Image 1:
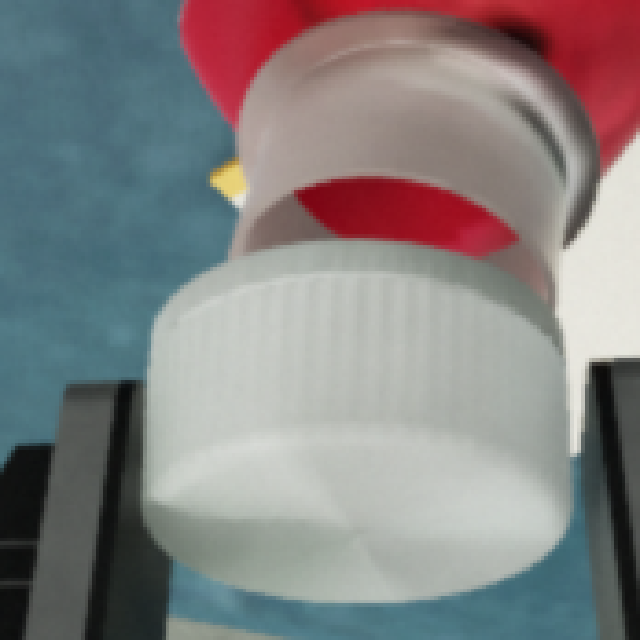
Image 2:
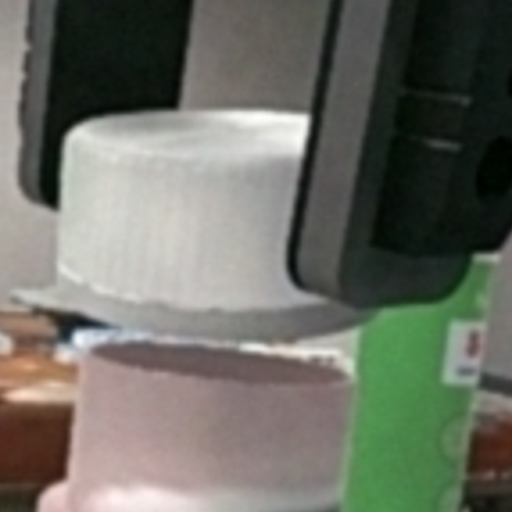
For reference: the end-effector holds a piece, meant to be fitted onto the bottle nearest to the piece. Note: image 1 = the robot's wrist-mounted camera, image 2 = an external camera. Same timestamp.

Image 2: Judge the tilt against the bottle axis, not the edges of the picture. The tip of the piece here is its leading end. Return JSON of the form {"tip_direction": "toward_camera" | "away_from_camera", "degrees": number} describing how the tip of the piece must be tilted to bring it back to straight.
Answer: {"tip_direction": "toward_camera", "degrees": 14}

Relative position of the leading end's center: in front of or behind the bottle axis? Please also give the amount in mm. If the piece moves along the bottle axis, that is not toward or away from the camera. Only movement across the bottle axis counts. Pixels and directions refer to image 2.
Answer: Behind, 2 mm
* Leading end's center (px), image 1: [359, 353]
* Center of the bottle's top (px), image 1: [391, 295]
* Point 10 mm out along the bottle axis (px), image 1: [377, 367]
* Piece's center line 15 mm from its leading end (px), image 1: [359, 491]
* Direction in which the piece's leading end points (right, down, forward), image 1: [-0.01, -0.88, 0.48]
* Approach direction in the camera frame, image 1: [0.14, -0.76, 0.63]
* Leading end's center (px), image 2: [217, 287]
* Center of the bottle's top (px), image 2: [217, 359]
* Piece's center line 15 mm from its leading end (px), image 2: [224, 169]
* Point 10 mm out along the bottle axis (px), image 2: [226, 280]
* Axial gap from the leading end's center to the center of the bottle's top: 9 mm
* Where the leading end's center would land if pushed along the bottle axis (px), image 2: [209, 357]
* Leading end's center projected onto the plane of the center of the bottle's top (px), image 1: [371, 290]

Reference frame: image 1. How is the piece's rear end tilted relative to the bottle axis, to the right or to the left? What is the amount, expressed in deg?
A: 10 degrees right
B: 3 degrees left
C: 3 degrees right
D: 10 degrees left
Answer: A

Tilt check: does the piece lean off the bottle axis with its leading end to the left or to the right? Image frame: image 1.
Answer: Left
